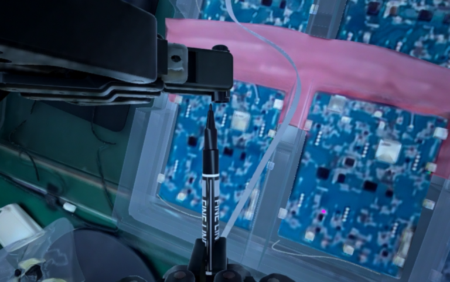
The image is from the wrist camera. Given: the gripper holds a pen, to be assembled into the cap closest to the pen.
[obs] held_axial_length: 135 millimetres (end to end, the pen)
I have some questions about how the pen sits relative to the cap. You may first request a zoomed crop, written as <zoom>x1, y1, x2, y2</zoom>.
<zoom>160, 70, 260, 170</zoom>
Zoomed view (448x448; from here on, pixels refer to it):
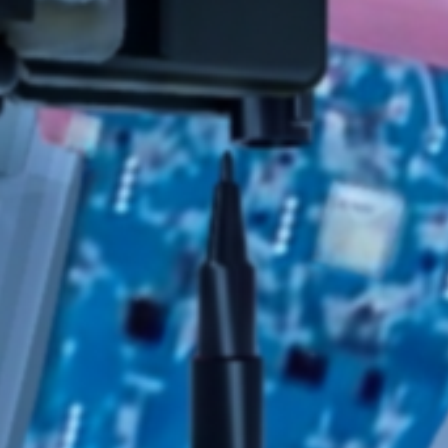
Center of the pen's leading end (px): [227, 150]
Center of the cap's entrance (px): [270, 142]
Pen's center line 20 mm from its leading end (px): [226, 307]
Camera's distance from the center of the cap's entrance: 15.3 cm
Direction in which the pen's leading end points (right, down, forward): [0.00, -1.00, -0.04]
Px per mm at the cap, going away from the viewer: 1.1
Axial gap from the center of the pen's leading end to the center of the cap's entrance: 1.7 mm
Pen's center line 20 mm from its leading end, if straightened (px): [225, 307]
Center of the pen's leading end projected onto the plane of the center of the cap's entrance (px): [227, 136]
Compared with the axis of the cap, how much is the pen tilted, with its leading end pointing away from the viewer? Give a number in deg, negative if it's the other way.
-2
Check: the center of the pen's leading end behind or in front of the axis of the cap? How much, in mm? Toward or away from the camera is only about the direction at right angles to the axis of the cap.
Hard to tell from this view: somewhere between 12.0 mm in front and 1.0 mm in front. I'd look again from closer, or from another side.
